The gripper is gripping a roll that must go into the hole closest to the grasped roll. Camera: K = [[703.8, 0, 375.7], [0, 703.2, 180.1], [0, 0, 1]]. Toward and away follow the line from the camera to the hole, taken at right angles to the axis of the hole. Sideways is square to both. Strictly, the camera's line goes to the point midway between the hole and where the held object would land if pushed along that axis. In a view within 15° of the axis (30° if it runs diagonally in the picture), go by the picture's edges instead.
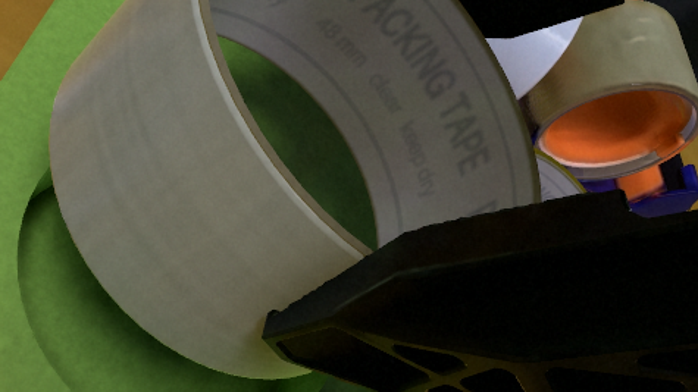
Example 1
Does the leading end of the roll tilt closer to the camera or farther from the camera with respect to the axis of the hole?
Closer

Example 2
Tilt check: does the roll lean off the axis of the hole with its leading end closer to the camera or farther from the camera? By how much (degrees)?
4 deg closer

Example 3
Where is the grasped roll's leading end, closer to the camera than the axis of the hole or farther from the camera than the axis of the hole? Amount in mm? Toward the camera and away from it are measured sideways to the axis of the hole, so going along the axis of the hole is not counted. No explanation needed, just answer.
0.6 mm closer

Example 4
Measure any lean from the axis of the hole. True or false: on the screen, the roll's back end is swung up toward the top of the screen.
False

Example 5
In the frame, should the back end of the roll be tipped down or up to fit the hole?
up

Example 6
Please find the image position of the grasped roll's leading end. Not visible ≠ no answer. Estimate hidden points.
x=245, y=185

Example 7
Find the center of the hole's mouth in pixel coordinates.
x=204, y=268

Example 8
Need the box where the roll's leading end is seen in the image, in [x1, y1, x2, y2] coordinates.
[48, 19, 382, 378]

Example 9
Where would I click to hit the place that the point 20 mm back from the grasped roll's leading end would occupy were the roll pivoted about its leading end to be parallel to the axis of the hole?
x=298, y=139

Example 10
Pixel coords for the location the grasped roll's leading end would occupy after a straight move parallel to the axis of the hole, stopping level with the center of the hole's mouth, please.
x=179, y=242
